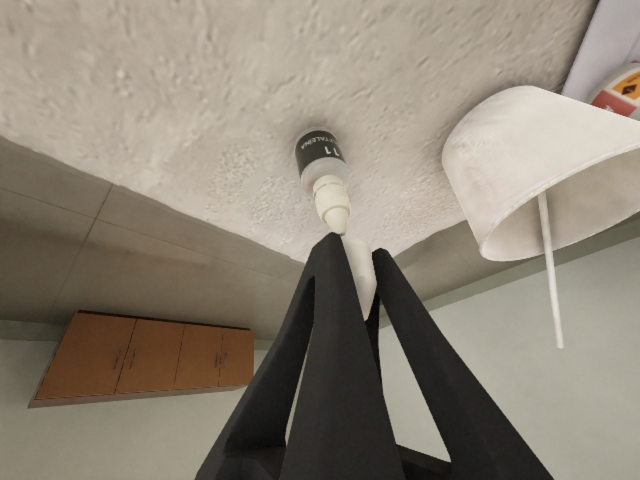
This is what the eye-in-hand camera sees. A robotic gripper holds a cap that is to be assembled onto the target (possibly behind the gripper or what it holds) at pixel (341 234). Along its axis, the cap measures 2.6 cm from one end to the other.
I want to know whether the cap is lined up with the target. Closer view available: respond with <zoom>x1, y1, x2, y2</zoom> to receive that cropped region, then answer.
<zoom>300, 220, 400, 320</zoom>
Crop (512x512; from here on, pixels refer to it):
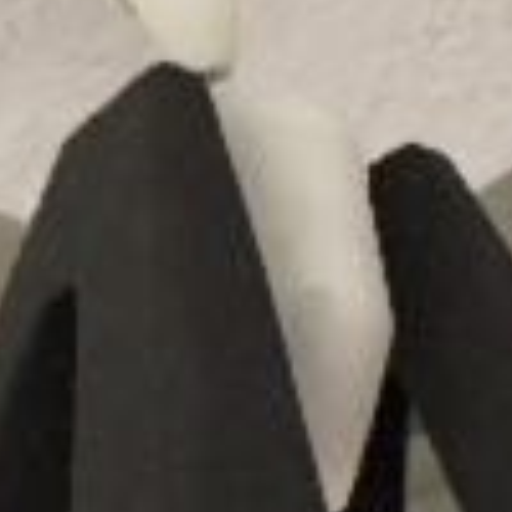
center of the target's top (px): (213, 75)
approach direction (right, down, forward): [-0.15, -0.80, 0.58]

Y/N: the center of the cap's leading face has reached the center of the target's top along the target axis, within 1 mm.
no
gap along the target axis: 4.0 mm
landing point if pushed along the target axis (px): (218, 116)
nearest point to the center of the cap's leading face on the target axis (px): (224, 120)

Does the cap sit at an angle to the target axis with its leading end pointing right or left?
right

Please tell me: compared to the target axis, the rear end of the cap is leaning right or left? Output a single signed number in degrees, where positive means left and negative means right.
6

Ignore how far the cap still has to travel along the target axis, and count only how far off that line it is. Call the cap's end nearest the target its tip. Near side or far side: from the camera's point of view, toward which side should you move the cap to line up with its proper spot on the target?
Near side

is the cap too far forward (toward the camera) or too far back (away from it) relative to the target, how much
too far back, 5.4 mm
